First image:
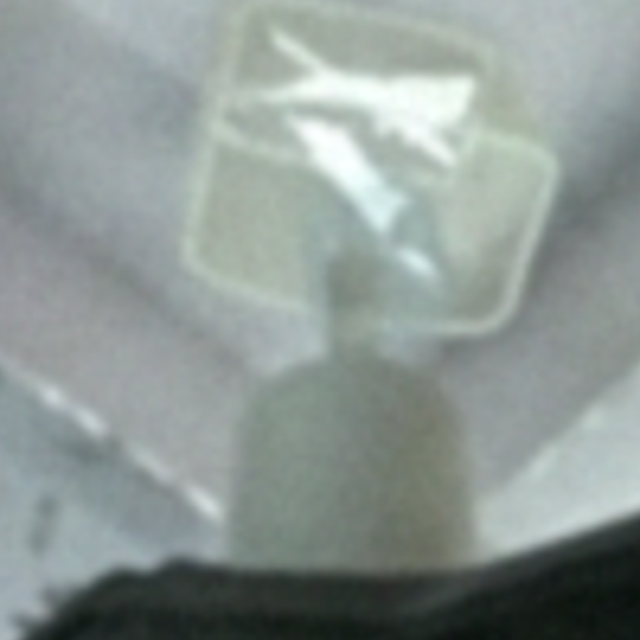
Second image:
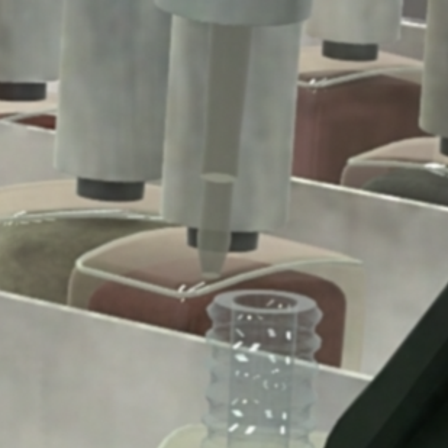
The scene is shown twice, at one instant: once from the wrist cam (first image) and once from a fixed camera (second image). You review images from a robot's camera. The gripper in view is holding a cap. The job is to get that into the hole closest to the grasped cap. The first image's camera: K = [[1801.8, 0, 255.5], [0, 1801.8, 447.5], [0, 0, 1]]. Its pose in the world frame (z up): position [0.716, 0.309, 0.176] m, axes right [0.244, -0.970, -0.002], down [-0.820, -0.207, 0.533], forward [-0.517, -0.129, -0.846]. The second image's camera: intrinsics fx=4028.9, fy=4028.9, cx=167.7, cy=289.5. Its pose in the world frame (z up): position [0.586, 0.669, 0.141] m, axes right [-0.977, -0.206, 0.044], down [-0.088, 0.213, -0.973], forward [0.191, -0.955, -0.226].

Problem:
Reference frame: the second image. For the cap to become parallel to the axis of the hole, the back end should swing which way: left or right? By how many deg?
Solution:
2.0° left
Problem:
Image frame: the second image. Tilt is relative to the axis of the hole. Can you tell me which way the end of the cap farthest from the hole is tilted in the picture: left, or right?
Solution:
Right
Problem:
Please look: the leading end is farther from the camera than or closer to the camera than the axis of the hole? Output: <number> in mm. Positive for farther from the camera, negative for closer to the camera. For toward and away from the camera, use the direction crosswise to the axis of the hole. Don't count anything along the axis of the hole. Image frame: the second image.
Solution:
-2.6
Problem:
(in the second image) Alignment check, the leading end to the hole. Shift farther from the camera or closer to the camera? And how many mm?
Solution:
2.6 mm farther
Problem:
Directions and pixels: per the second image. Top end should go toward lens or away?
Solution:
away
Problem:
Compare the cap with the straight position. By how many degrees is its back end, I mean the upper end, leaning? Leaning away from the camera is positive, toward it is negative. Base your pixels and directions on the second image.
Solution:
-3.0°
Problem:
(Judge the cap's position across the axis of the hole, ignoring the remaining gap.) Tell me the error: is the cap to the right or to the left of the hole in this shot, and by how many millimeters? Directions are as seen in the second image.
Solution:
To the left, 5.5 millimeters
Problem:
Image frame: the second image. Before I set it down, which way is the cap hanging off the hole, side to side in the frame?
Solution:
Left
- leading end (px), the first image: [355, 256]
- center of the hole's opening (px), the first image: [379, 304]
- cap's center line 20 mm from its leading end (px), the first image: [352, 397]
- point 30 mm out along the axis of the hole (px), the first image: [406, 519]
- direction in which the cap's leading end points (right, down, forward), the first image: [0.06, -0.56, 0.83]
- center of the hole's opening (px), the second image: [265, 301]
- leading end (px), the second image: [210, 275]
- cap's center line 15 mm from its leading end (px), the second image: [223, 128]
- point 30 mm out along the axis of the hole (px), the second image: [280, 4]
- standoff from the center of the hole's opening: 3.0 mm
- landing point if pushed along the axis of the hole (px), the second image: [209, 304]
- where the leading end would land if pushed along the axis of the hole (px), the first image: [353, 239]
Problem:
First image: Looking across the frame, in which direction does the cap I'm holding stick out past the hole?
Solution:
To the left.
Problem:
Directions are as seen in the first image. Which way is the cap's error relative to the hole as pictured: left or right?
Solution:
Left
